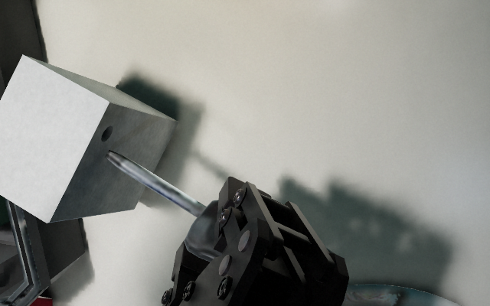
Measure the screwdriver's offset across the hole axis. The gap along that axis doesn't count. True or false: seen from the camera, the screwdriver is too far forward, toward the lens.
False
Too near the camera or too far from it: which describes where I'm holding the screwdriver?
Too far from it.
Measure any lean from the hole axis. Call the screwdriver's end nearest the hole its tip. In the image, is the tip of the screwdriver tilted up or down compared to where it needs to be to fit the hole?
up
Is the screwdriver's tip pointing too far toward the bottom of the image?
No
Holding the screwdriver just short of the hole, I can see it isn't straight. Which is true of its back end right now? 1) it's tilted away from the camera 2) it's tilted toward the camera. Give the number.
1
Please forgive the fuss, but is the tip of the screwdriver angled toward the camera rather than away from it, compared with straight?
Yes
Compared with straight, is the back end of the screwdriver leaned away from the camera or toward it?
Away from the camera
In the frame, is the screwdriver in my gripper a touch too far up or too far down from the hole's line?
down
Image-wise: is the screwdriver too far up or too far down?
Too far down
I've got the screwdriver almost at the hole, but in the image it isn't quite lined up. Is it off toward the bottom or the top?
bottom
